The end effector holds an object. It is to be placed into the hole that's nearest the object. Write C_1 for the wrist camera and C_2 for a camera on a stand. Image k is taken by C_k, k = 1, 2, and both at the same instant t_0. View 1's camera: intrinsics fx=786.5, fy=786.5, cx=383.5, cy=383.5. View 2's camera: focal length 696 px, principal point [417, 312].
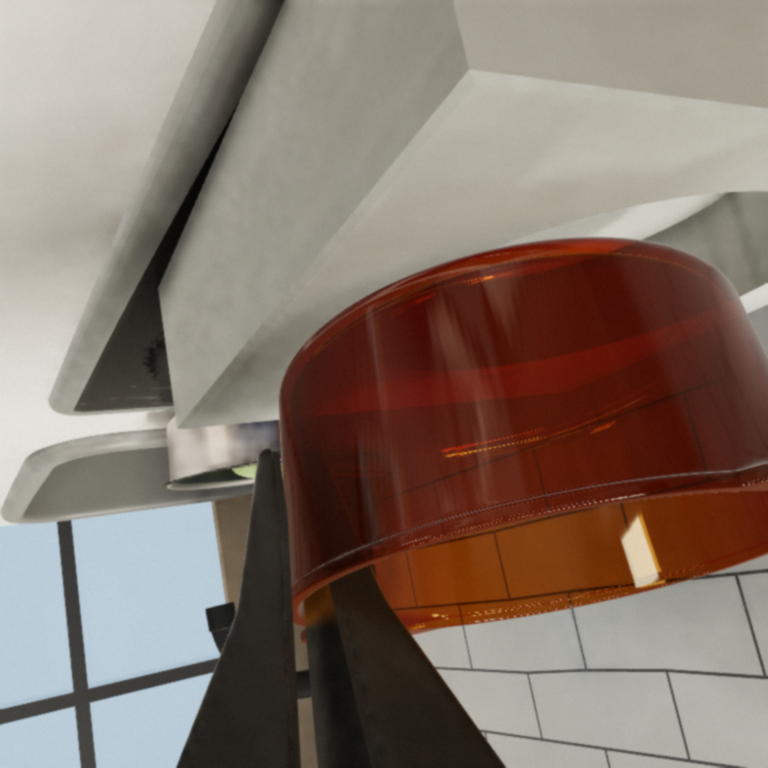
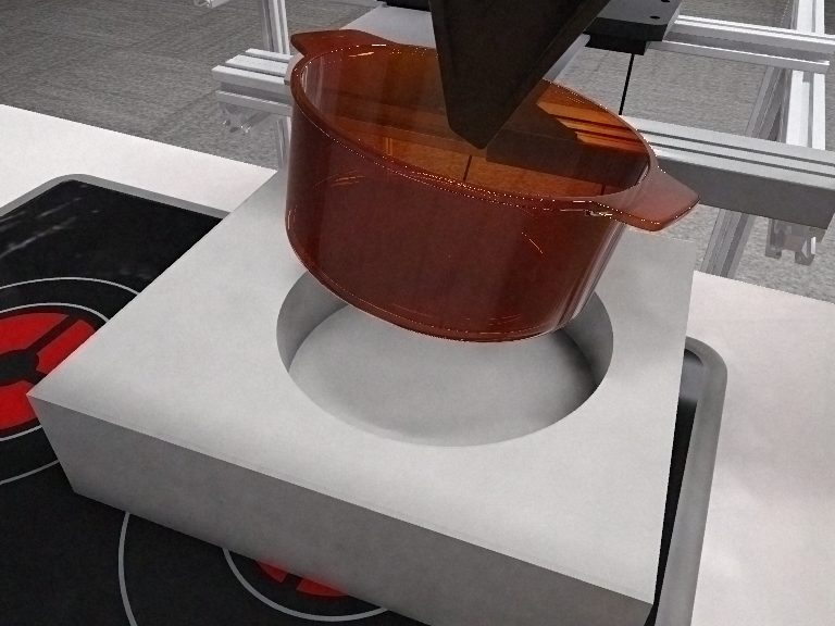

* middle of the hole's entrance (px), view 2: [444, 317]
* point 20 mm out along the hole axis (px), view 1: [610, 407]
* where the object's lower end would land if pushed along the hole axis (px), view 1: [490, 319]
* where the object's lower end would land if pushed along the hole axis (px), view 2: [438, 275]
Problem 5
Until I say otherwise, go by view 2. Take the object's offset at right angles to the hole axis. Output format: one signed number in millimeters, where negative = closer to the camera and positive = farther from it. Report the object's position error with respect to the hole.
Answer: 17.3
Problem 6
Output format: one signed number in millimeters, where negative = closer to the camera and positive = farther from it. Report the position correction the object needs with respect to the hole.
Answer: -17.3
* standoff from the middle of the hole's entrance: 8.5 mm
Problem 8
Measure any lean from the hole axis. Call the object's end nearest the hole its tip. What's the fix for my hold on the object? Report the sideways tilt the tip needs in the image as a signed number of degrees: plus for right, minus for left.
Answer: 12°
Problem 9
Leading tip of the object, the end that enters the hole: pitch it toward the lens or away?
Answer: Away
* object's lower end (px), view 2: [439, 249]
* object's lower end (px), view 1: [500, 363]
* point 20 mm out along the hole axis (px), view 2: [447, 250]
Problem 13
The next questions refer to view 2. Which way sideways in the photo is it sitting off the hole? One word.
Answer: left
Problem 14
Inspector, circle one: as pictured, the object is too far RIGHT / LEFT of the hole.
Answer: Left
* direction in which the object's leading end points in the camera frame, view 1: [-0.15, -0.89, 0.42]
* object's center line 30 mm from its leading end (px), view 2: [469, 143]
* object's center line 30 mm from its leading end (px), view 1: [539, 525]
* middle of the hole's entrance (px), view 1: [583, 302]
